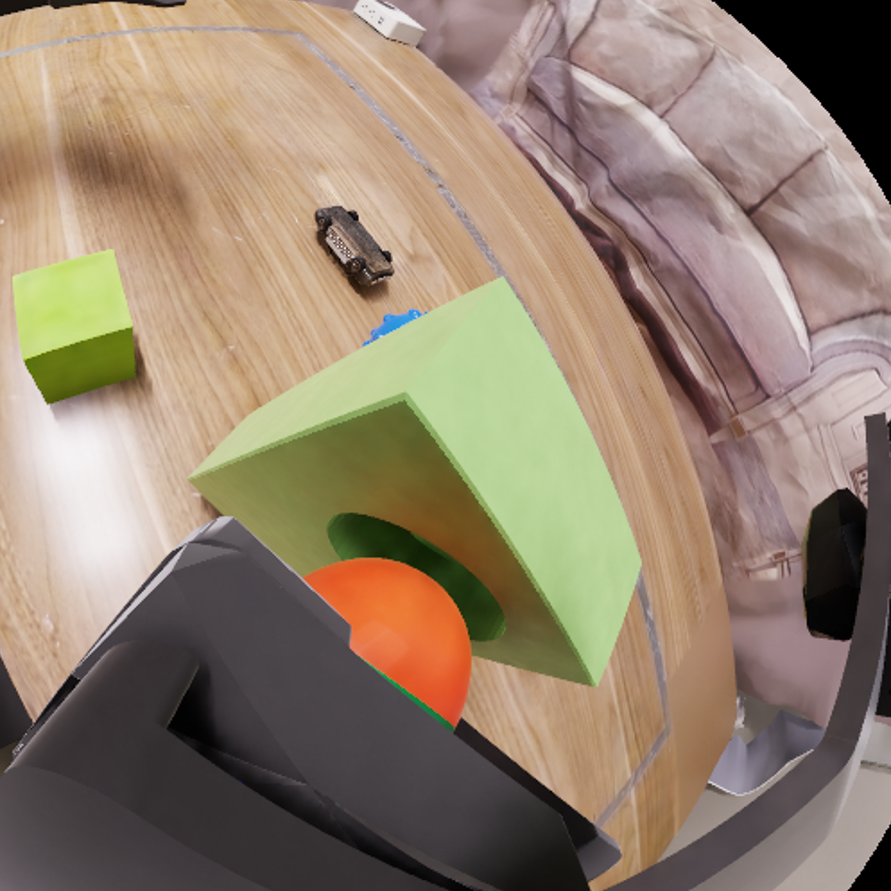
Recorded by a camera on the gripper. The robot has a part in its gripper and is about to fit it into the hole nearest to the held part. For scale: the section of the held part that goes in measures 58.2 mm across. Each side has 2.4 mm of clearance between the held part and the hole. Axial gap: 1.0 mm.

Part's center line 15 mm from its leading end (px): (394, 623)
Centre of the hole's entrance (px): (411, 583)

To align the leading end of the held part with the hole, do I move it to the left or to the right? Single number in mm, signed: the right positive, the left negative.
-3

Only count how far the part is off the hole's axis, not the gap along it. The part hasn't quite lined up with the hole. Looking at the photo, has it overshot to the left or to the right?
It has overshot to the right.
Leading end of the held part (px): (425, 580)
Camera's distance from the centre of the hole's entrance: 13.5 cm

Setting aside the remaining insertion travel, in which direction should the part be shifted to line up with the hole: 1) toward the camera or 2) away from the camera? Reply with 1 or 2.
2

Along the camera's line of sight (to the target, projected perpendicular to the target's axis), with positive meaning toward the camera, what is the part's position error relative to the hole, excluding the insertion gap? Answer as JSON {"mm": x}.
{"mm": 11}
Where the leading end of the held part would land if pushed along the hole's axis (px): (427, 577)
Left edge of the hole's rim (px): (326, 528)

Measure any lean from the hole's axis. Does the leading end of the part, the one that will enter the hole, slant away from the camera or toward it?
toward

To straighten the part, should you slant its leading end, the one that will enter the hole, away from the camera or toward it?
away
